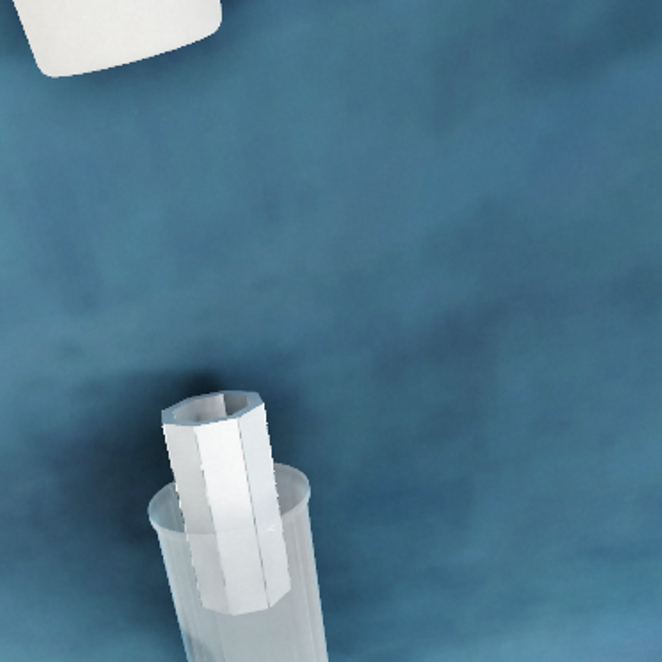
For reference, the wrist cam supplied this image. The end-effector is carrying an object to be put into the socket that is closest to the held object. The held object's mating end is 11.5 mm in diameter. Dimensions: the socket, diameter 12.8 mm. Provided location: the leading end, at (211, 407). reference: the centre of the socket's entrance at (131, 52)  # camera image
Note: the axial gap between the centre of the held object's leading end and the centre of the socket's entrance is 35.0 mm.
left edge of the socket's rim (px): (52, 73)
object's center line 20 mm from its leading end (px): (238, 558)
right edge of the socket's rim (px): (212, 30)
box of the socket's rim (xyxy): [52, 29, 210, 75]
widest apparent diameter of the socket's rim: 164 px
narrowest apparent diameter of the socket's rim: 16 px
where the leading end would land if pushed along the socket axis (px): (125, 49)

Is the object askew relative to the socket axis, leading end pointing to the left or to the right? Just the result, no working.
right

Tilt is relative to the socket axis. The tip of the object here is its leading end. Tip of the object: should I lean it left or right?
Left.

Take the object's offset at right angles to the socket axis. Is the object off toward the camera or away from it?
away

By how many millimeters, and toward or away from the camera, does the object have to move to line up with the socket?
4 mm toward the camera.

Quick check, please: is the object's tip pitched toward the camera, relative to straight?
No

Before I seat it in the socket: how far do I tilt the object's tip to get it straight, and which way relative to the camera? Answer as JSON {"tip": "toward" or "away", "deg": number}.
{"tip": "toward", "deg": 13.5}
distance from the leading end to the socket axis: 4 mm
